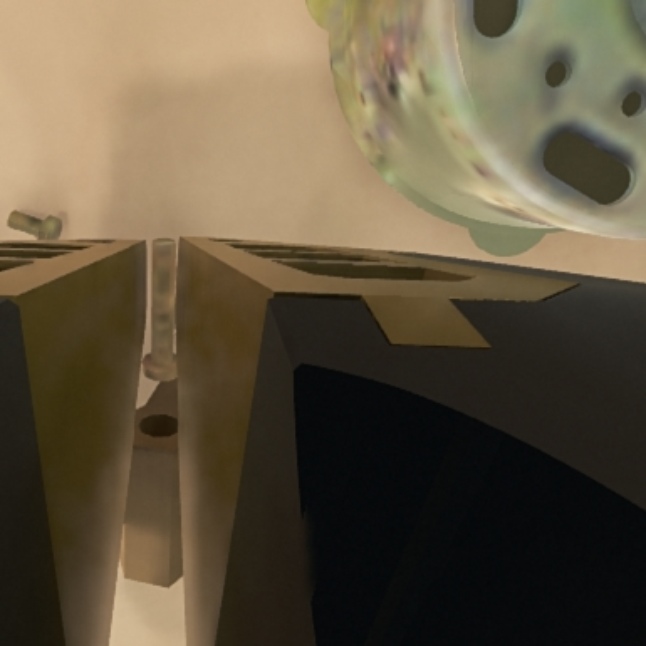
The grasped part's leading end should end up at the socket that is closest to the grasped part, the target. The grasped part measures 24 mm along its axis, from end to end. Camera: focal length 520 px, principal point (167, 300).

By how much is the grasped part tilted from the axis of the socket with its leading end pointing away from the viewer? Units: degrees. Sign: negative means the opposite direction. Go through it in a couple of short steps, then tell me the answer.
If it were straight, the grasped part would be seen about 64° from end-on
It's seen about 57° from end-on
Its rear end leans 64 - 57 = 7° toward the viewer, so its leading end points away from the viewer
So: +7

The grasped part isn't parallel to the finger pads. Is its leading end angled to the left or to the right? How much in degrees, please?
0°

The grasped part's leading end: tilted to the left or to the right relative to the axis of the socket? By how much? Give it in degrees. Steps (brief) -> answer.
Leading end at (161, 371)
20 mm back along its center line: (164, 262)
If it were straight, that would be at (164, 257)
The difference has a component of 0.5 px to the left
At about 6.36 px/mm, that's 0.5 / 6.36 = 0.1 mm
Its rear end leans asin(0.1 / 20) = 0° that way
So: 0°

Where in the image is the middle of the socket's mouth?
(159, 425)

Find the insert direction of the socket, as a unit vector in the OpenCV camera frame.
[-0.03, 0.95, 0.30]

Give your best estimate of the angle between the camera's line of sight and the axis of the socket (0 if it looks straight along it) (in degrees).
59

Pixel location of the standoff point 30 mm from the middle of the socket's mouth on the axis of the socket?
(164, 259)

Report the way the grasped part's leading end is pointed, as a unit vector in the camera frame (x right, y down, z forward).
[-0.02, 0.90, 0.43]

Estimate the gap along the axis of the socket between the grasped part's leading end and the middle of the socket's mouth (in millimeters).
10.2

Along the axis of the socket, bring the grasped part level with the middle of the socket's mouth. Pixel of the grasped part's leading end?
(160, 423)
